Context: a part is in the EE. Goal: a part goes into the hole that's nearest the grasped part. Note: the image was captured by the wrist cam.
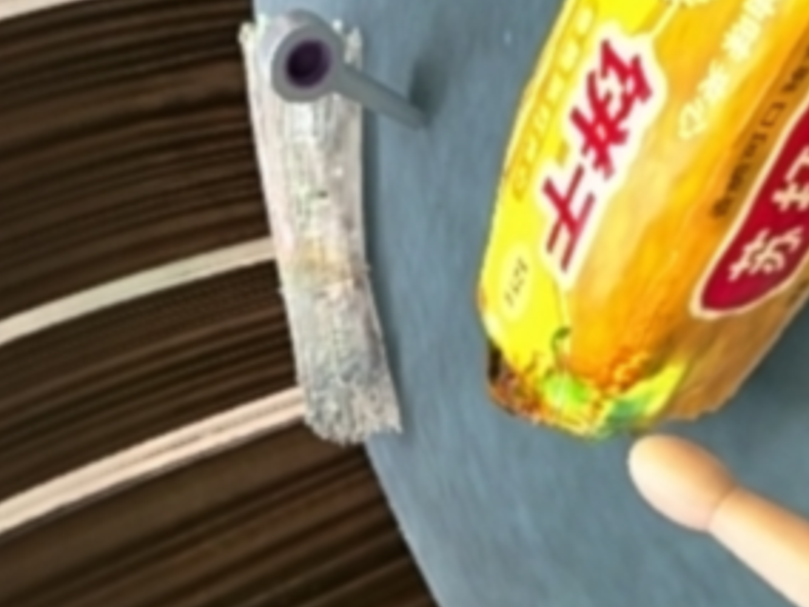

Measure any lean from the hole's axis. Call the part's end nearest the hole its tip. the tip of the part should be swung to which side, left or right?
right
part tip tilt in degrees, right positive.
-11
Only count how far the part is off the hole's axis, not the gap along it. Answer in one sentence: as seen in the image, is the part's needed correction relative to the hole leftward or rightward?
Its needed correction is rightward.
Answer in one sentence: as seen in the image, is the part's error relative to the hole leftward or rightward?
Its error is leftward.
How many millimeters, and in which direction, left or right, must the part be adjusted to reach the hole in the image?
2.8 mm, right
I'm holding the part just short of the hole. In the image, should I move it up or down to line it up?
up
